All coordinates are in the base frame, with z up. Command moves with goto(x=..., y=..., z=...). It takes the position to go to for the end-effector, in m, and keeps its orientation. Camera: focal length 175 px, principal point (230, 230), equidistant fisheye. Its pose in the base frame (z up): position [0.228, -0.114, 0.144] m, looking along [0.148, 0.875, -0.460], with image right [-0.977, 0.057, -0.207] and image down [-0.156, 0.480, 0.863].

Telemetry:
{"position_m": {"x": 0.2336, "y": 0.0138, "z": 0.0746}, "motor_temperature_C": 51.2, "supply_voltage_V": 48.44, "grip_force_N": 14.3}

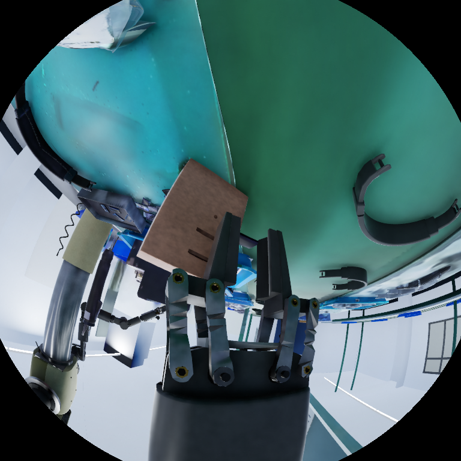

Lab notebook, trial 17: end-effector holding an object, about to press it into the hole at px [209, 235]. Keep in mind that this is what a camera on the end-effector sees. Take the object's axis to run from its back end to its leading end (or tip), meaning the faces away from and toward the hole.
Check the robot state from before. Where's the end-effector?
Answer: {"x": 0.2336, "y": 0.0138, "z": 0.0746}
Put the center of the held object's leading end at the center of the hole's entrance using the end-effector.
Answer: goto(x=0.2620, y=0.0157, z=0.0715)
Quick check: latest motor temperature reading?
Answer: 51.2 C
